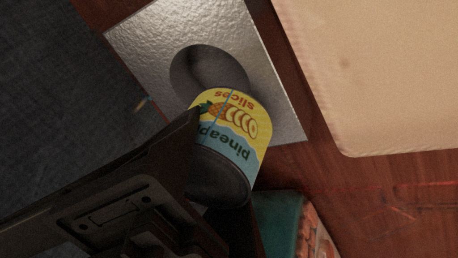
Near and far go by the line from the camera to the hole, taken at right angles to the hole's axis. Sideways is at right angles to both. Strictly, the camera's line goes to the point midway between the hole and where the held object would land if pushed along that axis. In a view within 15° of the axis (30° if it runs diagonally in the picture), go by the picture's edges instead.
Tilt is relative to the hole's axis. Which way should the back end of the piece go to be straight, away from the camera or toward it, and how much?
Toward the camera, 3 degrees.
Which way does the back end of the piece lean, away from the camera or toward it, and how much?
Away from the camera, 3 degrees.
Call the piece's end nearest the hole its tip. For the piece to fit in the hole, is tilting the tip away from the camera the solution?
Yes
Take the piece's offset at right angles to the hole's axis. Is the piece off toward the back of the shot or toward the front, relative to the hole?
Toward the back
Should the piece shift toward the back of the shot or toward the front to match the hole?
Toward the front
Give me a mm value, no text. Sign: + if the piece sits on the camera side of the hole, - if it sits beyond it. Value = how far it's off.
-8
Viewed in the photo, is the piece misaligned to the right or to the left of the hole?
Right
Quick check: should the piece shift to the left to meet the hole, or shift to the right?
It should shift to the left.
